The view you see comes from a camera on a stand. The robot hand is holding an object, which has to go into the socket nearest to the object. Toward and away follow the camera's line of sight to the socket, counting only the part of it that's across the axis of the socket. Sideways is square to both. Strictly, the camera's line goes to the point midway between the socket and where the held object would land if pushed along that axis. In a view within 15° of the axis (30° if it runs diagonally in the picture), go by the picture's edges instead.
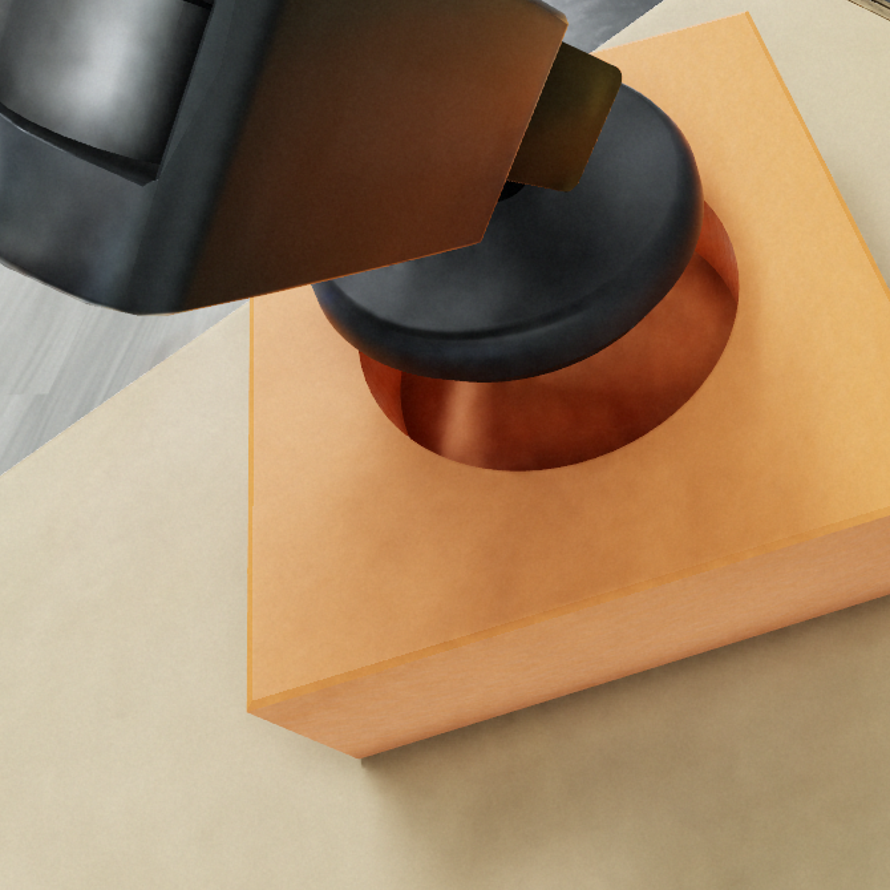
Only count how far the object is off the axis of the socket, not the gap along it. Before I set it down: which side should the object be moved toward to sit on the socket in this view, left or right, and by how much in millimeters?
Right, 1.7 millimeters
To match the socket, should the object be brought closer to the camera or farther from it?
Closer
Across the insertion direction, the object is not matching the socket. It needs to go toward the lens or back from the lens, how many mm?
Toward the lens, 9.8 mm.
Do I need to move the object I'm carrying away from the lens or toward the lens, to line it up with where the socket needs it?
I need to move it toward the lens.
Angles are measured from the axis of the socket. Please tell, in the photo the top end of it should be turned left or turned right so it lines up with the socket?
left
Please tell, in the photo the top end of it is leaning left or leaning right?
right
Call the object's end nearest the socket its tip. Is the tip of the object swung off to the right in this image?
No.
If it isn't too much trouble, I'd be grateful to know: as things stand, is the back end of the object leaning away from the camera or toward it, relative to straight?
Away
